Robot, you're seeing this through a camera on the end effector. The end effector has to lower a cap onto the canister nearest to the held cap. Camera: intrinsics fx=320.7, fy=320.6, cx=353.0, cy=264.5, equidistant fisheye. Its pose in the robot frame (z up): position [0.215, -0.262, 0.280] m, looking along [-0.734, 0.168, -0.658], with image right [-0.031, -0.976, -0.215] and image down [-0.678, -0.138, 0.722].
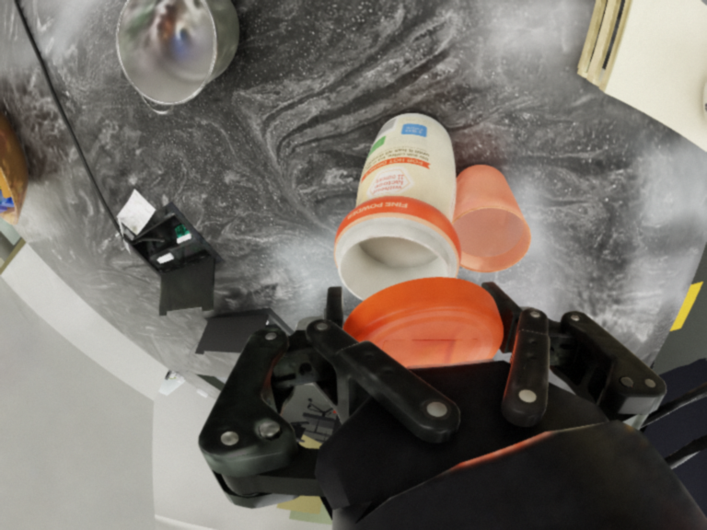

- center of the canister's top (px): (393, 277)
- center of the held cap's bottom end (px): (421, 333)
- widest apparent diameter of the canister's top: 113 px
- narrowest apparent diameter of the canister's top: 74 px
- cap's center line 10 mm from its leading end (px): (424, 350)
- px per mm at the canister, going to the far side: 1.2
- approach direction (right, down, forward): [0.22, -0.72, 0.66]
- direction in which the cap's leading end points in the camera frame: [-0.03, -0.67, 0.74]
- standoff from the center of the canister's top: 37.9 mm
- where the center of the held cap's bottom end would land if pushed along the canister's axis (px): (427, 273)

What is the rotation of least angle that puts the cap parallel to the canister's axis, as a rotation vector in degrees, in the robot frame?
[-14, -5, 0]

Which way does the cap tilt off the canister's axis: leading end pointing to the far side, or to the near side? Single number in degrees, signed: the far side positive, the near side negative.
+5

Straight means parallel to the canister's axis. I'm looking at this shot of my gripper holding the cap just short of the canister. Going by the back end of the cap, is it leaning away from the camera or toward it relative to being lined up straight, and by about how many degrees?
Toward the camera, 5°

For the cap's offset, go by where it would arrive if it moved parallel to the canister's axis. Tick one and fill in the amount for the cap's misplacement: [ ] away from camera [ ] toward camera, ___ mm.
Toward camera, 7.2 mm

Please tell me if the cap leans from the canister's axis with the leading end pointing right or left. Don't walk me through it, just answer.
left

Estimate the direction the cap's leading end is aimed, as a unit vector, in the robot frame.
[-0.09, 0.24, -0.97]

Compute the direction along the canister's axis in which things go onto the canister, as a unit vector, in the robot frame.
[0.00, 0.00, -1.00]

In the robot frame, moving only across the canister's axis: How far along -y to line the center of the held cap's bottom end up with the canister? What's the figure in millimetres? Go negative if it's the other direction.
-18.3
